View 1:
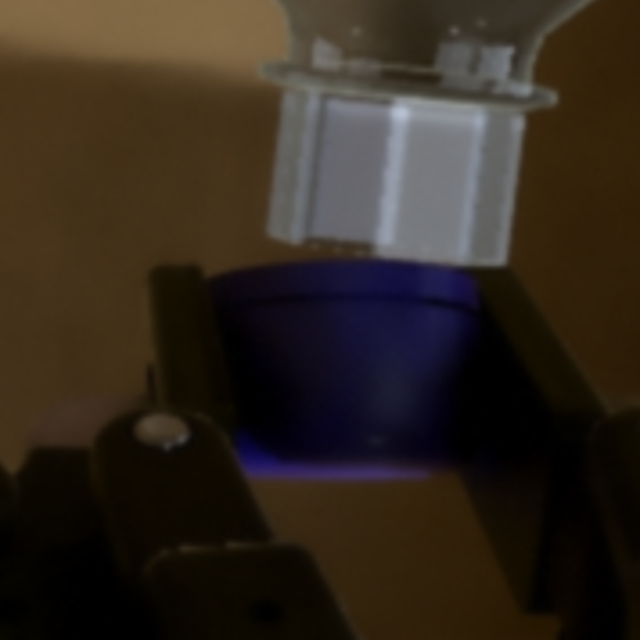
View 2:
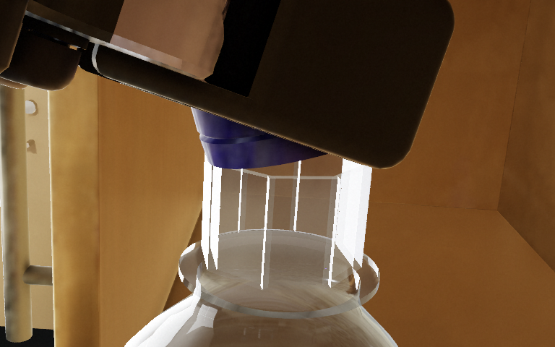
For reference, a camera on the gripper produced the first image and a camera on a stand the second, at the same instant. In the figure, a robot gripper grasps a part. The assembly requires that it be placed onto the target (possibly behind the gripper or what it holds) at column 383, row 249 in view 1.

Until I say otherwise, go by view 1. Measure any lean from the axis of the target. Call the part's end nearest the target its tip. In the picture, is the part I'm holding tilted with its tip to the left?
Yes

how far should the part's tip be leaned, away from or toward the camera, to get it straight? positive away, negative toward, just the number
-16°

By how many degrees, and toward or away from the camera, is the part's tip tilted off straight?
16 degrees, away from the camera.

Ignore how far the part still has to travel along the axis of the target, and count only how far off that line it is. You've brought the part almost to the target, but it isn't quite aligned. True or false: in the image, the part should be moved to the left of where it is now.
False
